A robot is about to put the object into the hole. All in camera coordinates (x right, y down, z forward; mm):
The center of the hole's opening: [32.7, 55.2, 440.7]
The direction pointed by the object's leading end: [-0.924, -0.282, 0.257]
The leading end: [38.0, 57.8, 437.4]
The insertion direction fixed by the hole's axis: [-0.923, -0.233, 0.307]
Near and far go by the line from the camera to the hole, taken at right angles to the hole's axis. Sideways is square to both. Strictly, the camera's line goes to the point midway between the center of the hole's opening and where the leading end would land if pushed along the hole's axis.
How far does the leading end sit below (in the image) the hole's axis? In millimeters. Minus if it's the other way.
1.4

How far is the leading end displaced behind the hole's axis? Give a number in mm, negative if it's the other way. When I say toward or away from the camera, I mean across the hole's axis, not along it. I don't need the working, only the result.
-1.2

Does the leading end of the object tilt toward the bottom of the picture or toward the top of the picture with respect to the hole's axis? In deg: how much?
2 degrees up

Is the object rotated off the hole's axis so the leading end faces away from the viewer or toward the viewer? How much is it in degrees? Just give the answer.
3 degrees toward
